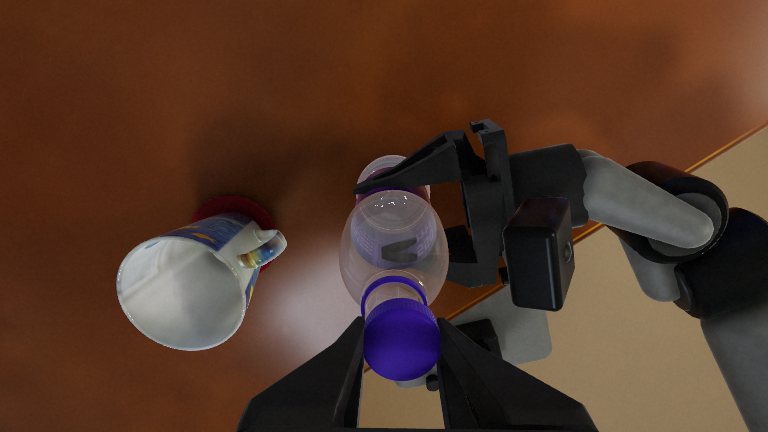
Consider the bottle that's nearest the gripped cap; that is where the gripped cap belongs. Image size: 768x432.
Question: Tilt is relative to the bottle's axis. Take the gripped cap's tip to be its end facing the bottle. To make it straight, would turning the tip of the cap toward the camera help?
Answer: Yes

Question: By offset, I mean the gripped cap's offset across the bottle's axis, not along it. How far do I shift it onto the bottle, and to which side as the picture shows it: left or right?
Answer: 2.5 mm to the left

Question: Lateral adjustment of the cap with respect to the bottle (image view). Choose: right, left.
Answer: Left

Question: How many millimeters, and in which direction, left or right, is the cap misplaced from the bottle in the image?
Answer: 2.5 mm, right
